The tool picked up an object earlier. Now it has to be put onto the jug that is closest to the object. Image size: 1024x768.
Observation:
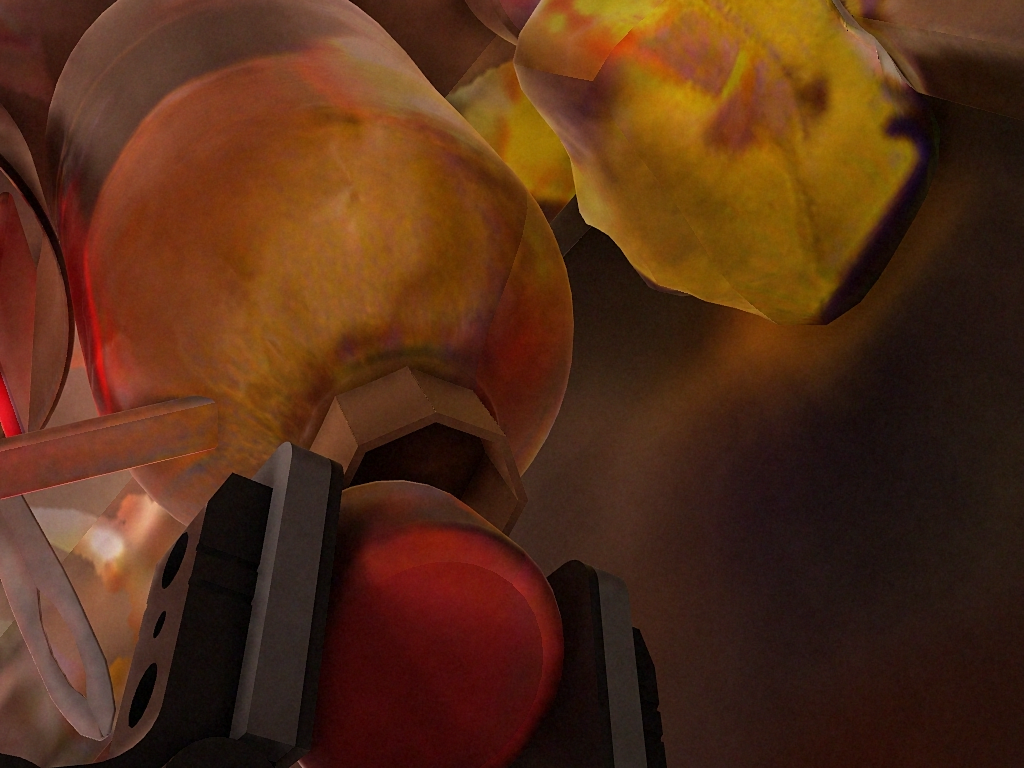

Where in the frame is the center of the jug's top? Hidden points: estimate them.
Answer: (429,508)

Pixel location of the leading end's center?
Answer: (379,608)

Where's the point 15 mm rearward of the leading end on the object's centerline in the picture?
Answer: (415,653)

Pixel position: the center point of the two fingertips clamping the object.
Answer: (423,584)

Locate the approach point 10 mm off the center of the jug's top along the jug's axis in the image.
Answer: (448,544)

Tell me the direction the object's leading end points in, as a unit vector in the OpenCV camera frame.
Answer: [-0.40, -0.19, 0.90]

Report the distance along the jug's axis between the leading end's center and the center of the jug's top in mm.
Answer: 13 mm

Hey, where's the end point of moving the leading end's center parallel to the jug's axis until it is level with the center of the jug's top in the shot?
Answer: (359,557)

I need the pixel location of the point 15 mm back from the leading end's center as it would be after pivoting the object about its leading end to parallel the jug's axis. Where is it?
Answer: (406,677)

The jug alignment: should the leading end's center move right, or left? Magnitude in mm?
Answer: 12 mm right

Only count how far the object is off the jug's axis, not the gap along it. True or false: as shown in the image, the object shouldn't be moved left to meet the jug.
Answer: True

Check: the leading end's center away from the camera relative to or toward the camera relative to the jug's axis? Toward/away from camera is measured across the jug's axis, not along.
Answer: away

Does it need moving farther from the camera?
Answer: No.

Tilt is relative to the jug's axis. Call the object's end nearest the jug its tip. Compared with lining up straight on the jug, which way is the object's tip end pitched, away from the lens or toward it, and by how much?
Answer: Away from the lens, 9.8°

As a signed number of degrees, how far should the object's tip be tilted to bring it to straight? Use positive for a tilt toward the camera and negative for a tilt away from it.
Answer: +9.8°
